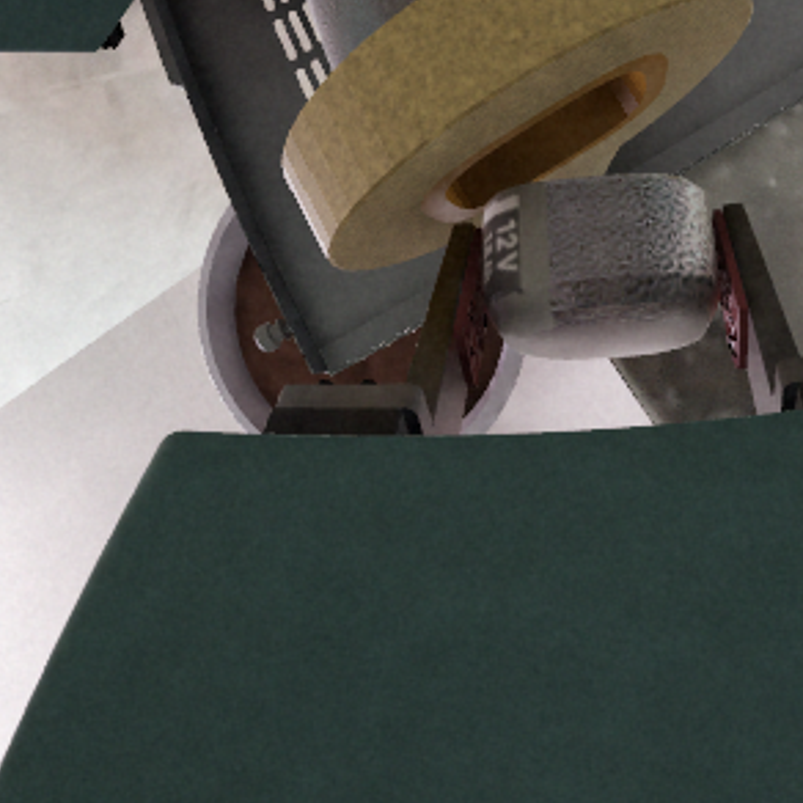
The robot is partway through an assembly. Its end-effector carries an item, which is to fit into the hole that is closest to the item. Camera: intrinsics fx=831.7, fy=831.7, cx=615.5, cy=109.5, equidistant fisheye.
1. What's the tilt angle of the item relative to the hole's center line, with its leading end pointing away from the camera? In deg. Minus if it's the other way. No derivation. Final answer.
19
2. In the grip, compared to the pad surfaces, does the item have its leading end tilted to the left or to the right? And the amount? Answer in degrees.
0°
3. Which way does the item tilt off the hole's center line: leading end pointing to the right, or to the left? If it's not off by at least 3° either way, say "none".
right
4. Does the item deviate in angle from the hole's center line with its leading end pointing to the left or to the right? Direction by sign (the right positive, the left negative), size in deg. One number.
26
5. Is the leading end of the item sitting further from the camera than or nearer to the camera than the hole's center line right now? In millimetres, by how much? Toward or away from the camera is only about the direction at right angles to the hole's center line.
Can't tell exactly from this view: probably between 3 mm nearer and 11 mm further. A closer look or another angle would help.
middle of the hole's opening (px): (550, 145)
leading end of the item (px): (597, 217)
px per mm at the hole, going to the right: 4.1
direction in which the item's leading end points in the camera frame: [-0.07, -0.86, 0.50]
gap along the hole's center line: 21 mm
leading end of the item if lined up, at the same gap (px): (596, 218)
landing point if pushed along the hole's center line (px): (551, 144)
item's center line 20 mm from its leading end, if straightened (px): (642, 287)
